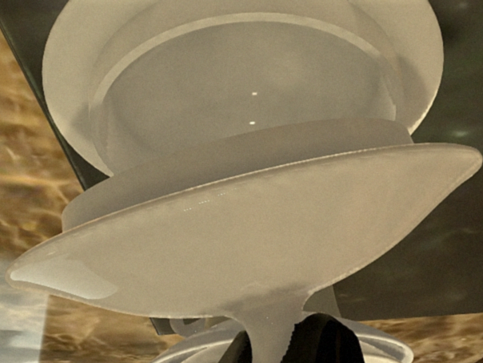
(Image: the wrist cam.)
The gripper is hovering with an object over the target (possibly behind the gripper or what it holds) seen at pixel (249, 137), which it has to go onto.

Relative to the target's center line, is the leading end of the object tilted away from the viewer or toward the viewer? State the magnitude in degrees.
21° toward
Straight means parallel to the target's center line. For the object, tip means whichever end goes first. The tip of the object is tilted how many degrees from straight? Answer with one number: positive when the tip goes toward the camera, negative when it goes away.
+21°
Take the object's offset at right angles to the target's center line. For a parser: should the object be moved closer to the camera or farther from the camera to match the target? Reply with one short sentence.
It should be moved farther from the camera.
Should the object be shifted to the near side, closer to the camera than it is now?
No
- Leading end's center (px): (239, 185)
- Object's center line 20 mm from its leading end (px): (261, 273)
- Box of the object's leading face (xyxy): [61, 117, 409, 230]
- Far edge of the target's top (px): (254, 213)
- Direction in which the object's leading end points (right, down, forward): [-0.24, -0.95, 0.19]
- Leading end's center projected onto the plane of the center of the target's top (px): (235, 127)
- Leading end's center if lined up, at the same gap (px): (254, 193)
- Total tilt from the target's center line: 23°
